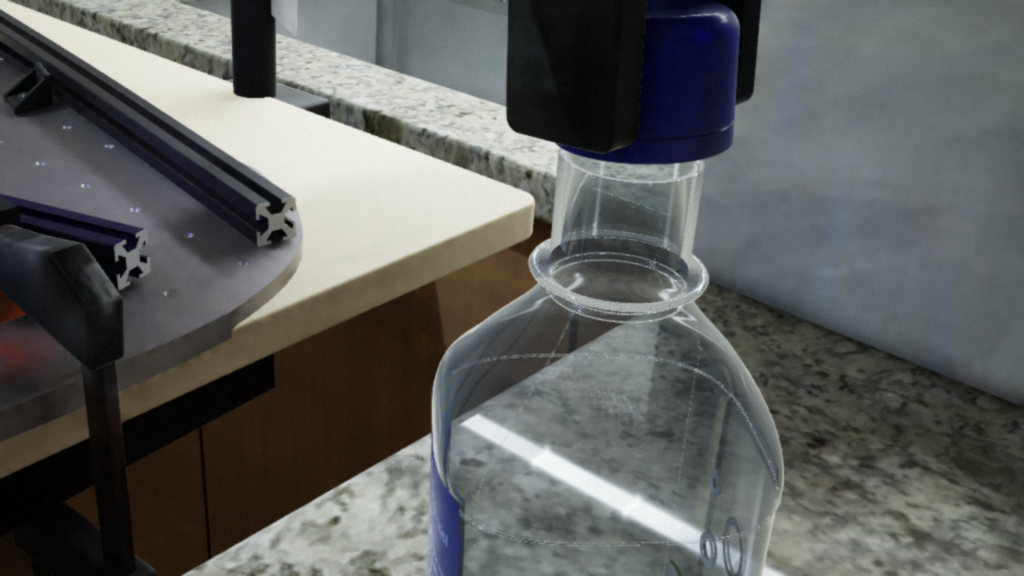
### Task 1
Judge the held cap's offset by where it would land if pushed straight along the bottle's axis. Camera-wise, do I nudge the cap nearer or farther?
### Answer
farther
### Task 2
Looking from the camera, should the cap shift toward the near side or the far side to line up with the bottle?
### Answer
Far side
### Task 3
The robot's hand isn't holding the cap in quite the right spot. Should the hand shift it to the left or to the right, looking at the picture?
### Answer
It should shift it to the left.
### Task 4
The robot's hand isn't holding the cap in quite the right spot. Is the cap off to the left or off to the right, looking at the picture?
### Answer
It's off to the right.
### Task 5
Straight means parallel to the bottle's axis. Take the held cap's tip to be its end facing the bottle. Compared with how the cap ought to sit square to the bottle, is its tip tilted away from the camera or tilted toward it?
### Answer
Toward it
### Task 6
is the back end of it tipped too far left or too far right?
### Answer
left
